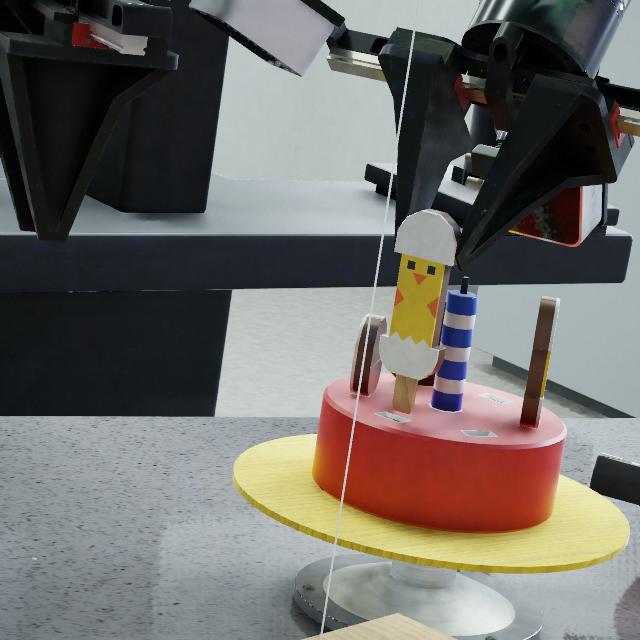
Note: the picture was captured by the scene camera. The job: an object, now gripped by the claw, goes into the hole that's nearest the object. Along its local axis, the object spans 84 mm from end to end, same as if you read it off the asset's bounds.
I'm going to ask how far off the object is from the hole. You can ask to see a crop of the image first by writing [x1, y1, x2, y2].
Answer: [340, 330, 480, 470]
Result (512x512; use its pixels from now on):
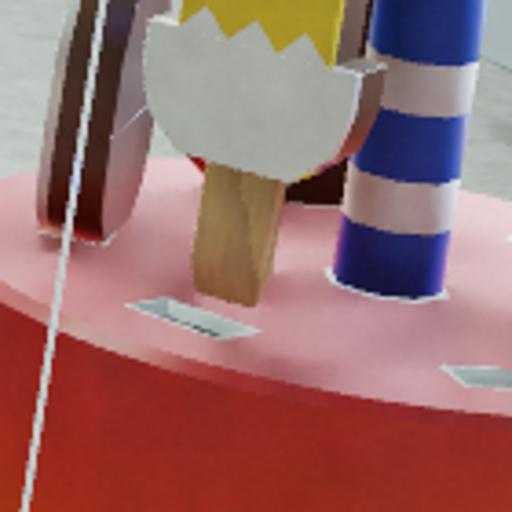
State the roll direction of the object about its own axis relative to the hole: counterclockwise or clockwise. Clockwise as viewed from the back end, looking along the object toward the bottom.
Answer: Counterclockwise
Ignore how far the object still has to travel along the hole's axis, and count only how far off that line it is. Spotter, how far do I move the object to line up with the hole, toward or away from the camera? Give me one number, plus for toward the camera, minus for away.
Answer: -5.2 mm
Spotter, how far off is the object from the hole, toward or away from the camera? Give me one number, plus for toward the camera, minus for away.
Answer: +5.2 mm
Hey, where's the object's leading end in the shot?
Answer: [225, 300]
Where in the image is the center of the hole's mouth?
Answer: [193, 318]
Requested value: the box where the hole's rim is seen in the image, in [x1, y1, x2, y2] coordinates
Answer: [136, 301, 250, 336]
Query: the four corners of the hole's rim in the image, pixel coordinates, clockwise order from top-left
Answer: [136, 306], [168, 301], [250, 330], [218, 336]
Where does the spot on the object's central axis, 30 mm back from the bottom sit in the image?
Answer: [267, 41]
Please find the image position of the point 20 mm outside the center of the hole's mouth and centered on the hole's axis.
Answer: [220, 147]
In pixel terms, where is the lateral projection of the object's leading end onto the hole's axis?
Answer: [198, 283]
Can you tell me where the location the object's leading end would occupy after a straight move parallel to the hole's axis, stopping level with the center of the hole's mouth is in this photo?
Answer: [219, 335]
